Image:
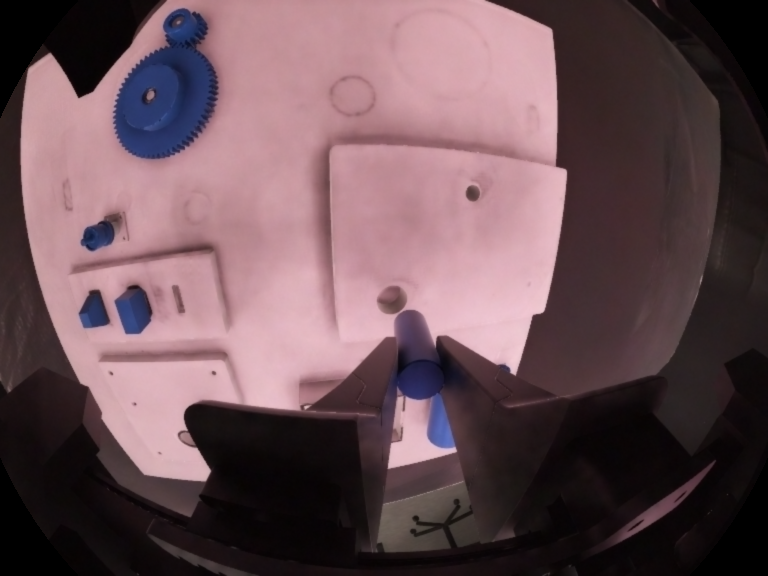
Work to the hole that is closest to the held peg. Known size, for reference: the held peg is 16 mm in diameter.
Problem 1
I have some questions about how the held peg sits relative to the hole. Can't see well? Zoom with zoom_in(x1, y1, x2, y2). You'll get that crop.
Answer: zoom_in(350, 290, 540, 480)
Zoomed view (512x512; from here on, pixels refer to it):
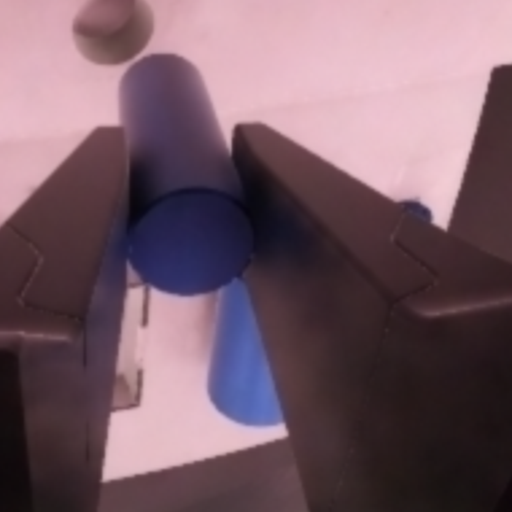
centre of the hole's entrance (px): (113, 27)
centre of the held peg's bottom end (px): (161, 94)
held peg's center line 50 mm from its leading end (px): (192, 245)
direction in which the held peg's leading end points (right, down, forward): [0.01, -0.25, 0.97]
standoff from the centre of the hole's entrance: 24 mm
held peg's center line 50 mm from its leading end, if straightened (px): (282, 279)
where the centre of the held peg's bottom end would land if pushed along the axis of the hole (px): (124, 36)
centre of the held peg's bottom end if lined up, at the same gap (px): (149, 84)
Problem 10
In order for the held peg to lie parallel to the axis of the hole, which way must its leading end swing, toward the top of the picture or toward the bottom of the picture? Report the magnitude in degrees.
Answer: up, 8.5°
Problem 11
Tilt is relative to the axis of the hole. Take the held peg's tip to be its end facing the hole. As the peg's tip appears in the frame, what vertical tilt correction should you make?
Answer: Tip tilted up
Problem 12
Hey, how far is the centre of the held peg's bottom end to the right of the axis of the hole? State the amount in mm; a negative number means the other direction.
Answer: 2
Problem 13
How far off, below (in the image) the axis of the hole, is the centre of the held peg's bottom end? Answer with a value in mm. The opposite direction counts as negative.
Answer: 2
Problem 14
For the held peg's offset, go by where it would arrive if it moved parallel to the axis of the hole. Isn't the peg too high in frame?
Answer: No
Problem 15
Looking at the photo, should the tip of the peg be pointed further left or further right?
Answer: It should be pointed further left.
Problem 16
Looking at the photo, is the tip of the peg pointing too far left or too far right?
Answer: It's pointing too far right.
